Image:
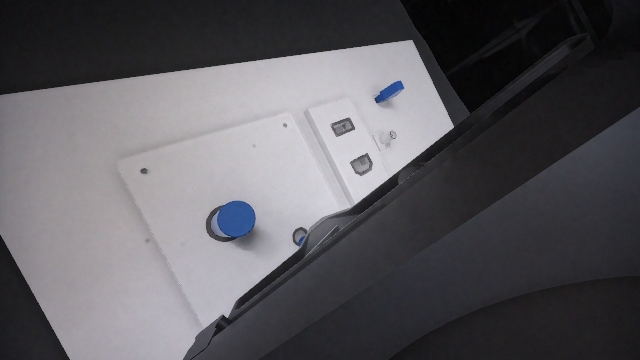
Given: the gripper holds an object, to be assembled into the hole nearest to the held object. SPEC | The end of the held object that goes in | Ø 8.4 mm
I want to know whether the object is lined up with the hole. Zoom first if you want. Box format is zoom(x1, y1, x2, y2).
zoom(260, 210, 360, 310)
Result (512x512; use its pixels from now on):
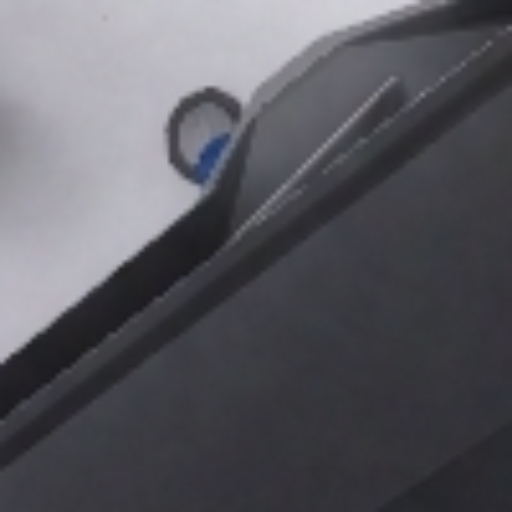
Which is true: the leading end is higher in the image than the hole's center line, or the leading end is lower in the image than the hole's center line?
lower
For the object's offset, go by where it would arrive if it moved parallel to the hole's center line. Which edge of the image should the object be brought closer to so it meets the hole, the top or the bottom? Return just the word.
top
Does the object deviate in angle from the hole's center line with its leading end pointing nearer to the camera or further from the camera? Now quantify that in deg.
Can't tell exactly from this view: probably between 34° nearer and 14° further. I'd look again from closer, or from another side.
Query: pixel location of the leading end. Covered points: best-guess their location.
(222, 170)
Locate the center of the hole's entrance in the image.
(209, 137)
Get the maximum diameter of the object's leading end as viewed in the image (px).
66 px
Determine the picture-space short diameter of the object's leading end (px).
53 px
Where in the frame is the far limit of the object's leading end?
(249, 172)
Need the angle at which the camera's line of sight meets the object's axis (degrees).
35°
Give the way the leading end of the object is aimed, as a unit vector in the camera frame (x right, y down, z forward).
[-0.60, 0.38, 0.70]
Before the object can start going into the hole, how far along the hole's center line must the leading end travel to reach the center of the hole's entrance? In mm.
5.1 mm
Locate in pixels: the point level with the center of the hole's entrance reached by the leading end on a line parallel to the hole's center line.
(207, 169)
